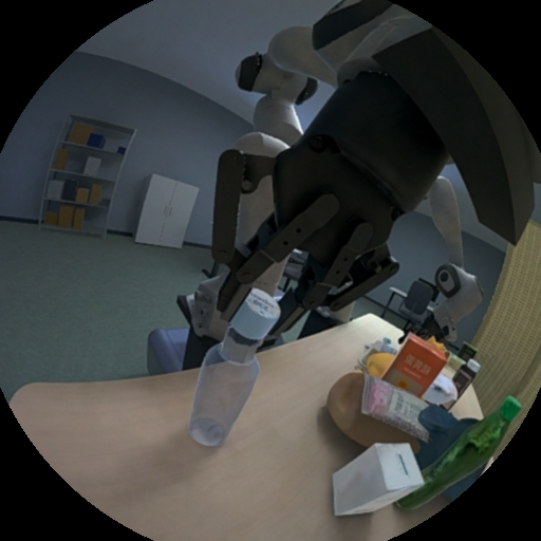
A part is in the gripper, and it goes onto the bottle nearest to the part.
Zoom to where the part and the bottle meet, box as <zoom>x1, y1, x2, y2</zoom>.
<zoom>170, 280, 280, 390</zoom>
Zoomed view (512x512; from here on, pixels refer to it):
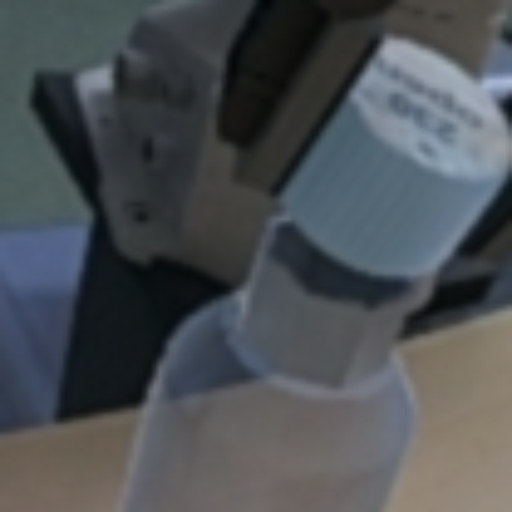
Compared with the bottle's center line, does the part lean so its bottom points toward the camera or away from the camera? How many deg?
away, 9.7°
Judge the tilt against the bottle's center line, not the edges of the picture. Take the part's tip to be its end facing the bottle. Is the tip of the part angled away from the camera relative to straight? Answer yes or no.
yes
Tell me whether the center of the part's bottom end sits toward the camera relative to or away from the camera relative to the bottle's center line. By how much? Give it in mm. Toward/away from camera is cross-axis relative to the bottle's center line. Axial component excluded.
toward, 0.7 mm
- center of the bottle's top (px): [340, 256]
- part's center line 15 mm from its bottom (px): [406, 137]
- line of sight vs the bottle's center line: 57.7°
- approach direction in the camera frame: [-0.35, 0.91, 0.22]
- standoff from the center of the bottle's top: 12.7 mm
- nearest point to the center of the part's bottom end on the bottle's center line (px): [362, 196]
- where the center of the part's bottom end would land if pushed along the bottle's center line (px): [339, 258]
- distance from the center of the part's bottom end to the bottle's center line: 0.7 mm
